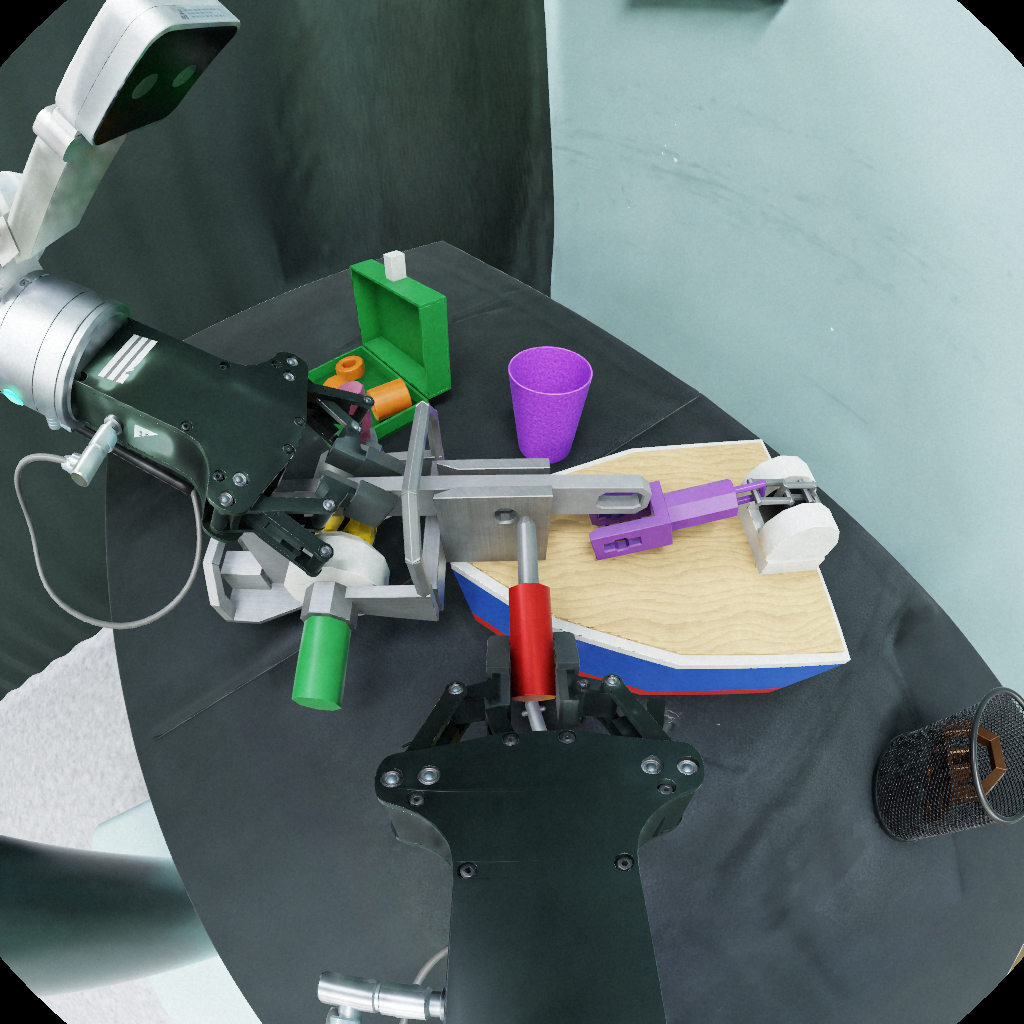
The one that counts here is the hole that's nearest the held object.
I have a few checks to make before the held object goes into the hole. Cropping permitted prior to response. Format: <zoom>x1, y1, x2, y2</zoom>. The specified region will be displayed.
<zoom>470, 490, 580, 600</zoom>
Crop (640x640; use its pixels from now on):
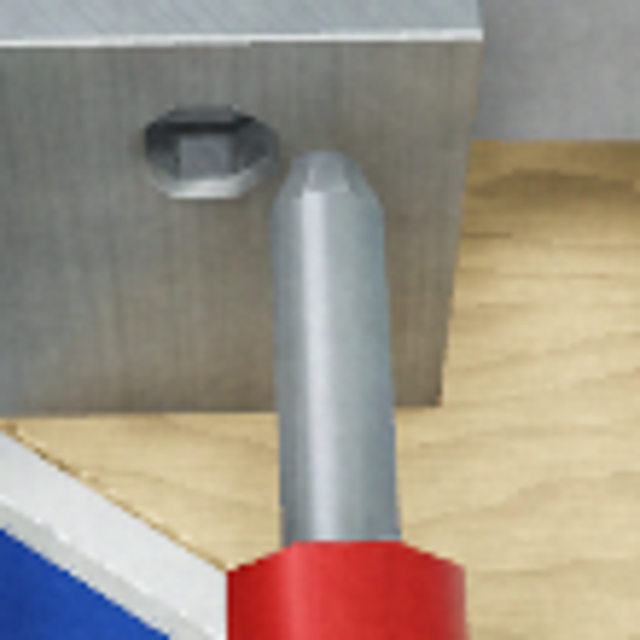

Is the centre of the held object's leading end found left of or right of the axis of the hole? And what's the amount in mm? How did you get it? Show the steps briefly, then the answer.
Leading end at (322, 161), hole at (205, 152)
Gap along the axis ≈ 3.0 mm
Pushed straight in, it lands at (321, 128)
Its miss has a component of 116.1 px right
Scale that way ≈ 13.47 px/mm
Offset = 116.1 / 13.47 = 8.6 mm
Final answer: 8.6 mm right

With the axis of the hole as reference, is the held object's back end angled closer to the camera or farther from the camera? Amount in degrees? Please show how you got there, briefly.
Leading end at (322, 161)
30 mm back along its center line: (340, 540)
If it were straight, that would be at (339, 521)
The difference has a component of 20.9 px farther from the camera
At about 7.06 px/mm, that's 20.9 / 7.06 = 3.0 mm
Its back end leans asin(3.0 / 30) = 6° that way, so its leading end points closer to the camera
Final answer: 6° farther

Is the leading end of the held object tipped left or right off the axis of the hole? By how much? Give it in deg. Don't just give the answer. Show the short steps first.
Leading end at (322, 161)
30 mm back along its center line: (340, 540)
If it were straight, that would be at (339, 521)
The difference has a component of 1.0 px right
At about 14.8 px/mm, that's 1.0 / 14.8 = 0.1 mm
Its back end leans asin(0.1 / 30) = 0° that way
Final answer: 0°

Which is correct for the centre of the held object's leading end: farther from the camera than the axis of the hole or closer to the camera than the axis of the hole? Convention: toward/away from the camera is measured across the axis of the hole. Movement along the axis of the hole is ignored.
Closer

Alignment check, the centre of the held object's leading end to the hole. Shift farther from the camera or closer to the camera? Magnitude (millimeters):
2.4 mm farther
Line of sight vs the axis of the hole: 53°
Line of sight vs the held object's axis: 59°
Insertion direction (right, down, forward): [-0.02, -0.80, 0.60]
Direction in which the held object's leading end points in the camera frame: [-0.03, -0.85, 0.52]
